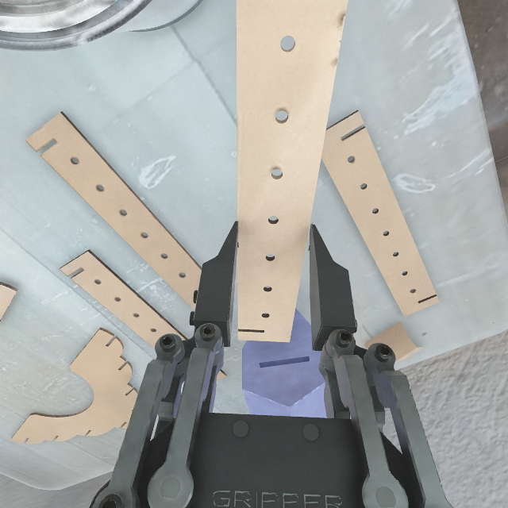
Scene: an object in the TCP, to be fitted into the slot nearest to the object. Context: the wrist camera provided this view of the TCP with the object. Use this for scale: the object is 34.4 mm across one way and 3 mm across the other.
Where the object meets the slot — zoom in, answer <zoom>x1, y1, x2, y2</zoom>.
<zoom>70, 140, 360, 430</zoom>
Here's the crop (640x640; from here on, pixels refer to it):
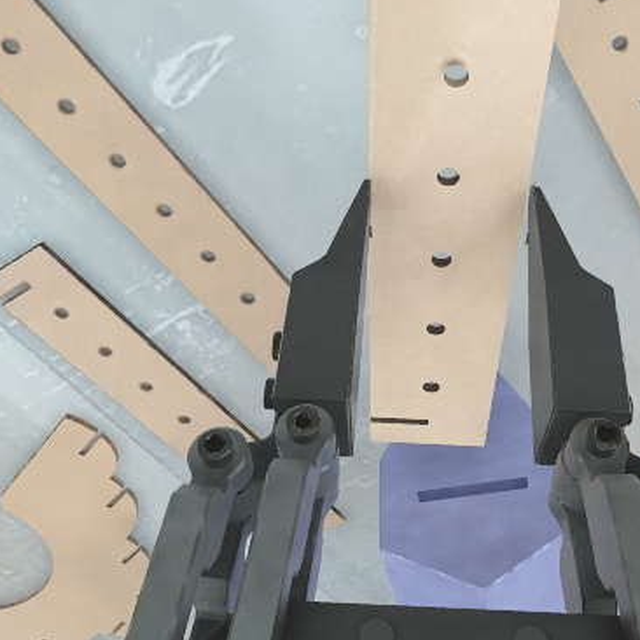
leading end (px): [427, 439]
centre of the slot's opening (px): [472, 489]
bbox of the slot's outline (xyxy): [416, 476, 528, 502]
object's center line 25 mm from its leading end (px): [431, 388]
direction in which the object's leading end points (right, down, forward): [-0.03, 0.73, 0.68]
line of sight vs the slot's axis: 38°
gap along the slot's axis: 25.0 mm
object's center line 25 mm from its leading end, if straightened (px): [413, 381]
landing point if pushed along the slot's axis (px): [439, 491]
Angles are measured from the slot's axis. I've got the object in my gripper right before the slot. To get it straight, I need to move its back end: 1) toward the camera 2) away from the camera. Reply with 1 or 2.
2
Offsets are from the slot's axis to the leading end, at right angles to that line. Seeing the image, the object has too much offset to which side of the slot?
The left
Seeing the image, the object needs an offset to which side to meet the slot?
The right
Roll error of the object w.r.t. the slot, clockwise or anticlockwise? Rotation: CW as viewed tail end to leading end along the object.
clockwise
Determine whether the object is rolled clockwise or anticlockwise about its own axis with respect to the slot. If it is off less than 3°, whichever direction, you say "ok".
clockwise
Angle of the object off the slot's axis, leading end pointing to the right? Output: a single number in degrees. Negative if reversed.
-11
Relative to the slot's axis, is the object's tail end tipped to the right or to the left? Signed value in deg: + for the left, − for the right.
-11
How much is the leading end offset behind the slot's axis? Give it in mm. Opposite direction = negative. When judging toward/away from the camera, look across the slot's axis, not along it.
2.2
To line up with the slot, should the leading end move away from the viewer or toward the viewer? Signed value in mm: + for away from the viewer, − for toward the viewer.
-2.2
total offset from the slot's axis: 10.5 mm
